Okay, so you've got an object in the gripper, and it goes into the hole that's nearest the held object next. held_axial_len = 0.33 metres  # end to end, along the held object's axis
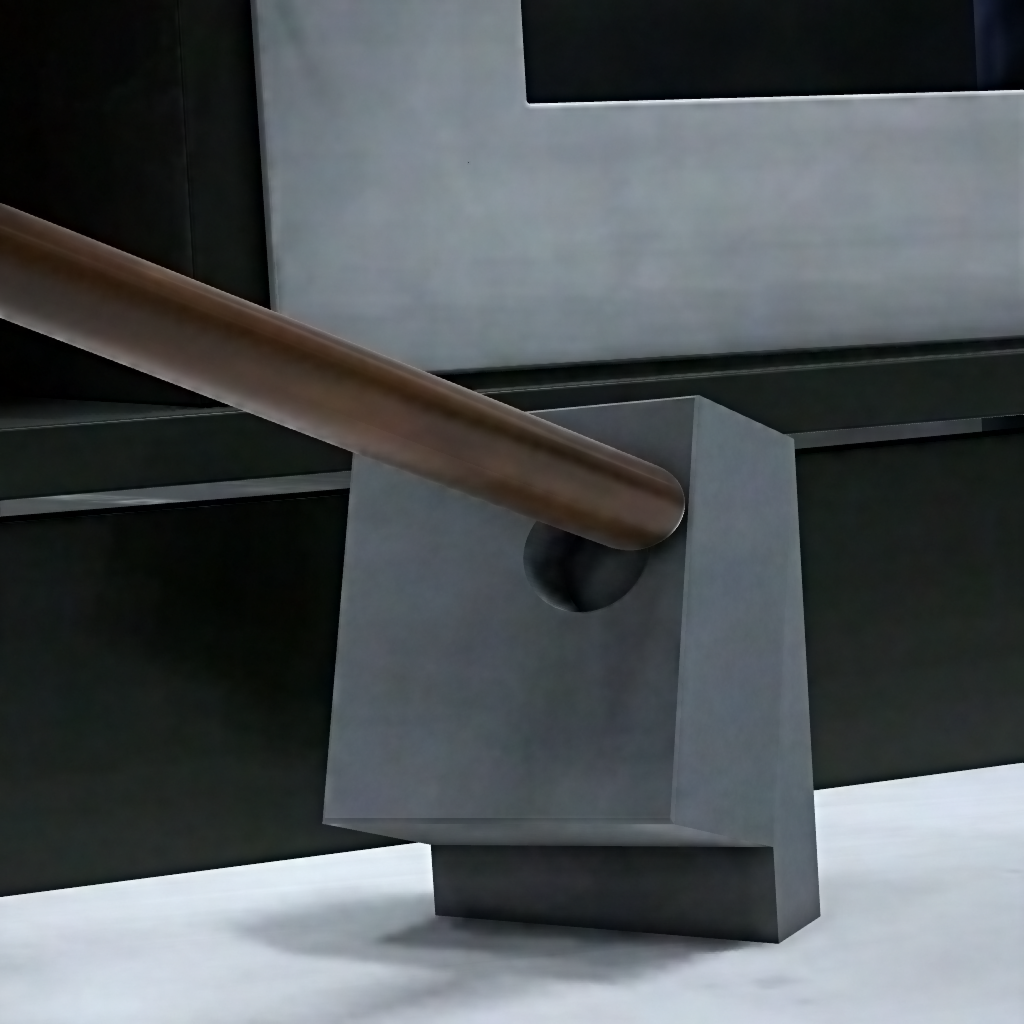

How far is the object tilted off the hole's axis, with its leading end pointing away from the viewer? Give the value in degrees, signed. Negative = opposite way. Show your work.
If it were straight, the object would be seen about 35° from end-on
It's seen about 34° from end-on
Its rear end leans 35 - 34 = 1° toward the viewer, so its leading end points away from the viewer
=> 1

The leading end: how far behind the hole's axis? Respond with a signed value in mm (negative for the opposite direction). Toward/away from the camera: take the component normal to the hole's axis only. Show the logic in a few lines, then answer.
Leading end at [642, 509], hole at [584, 552]
Gap along the axis ≈ 1.4 mm
Pushed straight in, it lands at [647, 511]
Its miss has a component of 44.1 px toward the viewer
Scale that way ≈ 5.75 px/mm
Offset = 44.1 / 5.75 = 7.7 mm
=> -7.7

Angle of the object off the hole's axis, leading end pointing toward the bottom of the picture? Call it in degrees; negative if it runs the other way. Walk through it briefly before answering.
Leading end at [642, 509]
50 mm back along its center line: [439, 432]
If it were straight, that would be at [435, 429]
The difference has a component of 2.0 px toward the bottom of the picture
At about 7.83 px/mm, that's 2.0 / 7.83 = 0.3 mm
Its rear end leans asin(0.3 / 50) = 0° that way
=> 0

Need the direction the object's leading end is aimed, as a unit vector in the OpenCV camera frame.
[0.55, 0.20, 0.81]

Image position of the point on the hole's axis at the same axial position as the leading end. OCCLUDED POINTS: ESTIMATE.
[579, 550]
